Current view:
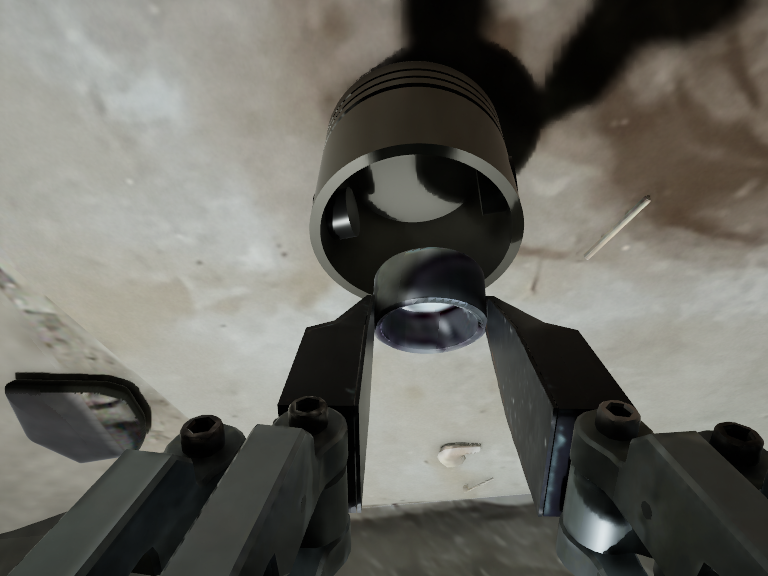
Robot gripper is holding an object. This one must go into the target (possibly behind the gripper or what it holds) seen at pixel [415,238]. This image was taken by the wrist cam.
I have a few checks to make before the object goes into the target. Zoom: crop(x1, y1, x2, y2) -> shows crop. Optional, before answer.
crop(270, 50, 640, 420)
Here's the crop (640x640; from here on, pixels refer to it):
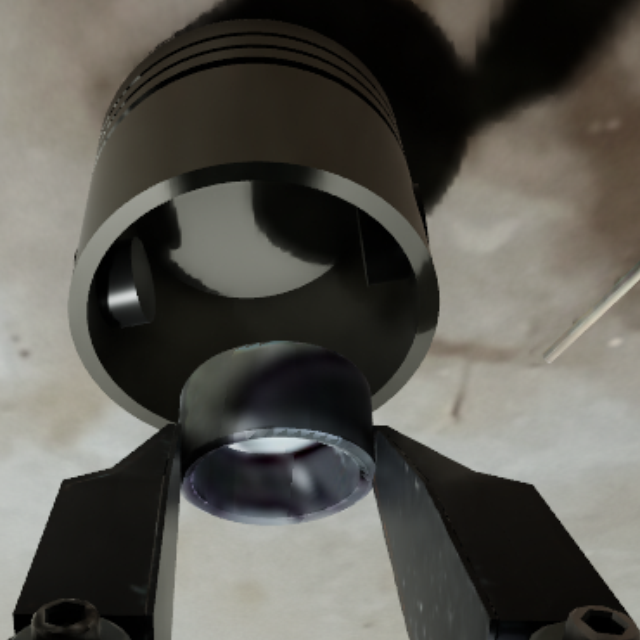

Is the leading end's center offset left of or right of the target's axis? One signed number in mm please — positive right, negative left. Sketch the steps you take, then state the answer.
Leading end at (274, 396), target at (251, 325)
Gap along the axis ≈ 14.1 mm
Pushed straight in, it lands at (271, 337)
Its miss has a component of 19.1 px right
Scale that way ≈ 5.98 px/mm
Offset = 19.1 / 5.98 = 3.2 mm
=> 3.2

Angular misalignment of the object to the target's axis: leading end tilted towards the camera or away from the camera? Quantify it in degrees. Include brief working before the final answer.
Leading end at (274, 396)
10 mm back along its center line: (276, 451)
If it were straight, that would be at (276, 443)
The difference has a component of 8.4 px away from the camera
At about 4.41 px/mm, that's 8.4 / 4.41 = 1.9 mm
Its back end leans asin(1.9 / 10) = 11° that way, so its leading end points towards the camera
=> 11° towards
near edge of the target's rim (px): (244, 180)
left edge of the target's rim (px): (88, 333)
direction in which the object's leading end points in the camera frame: [0.01, -0.84, 0.54]
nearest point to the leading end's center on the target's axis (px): (253, 385)
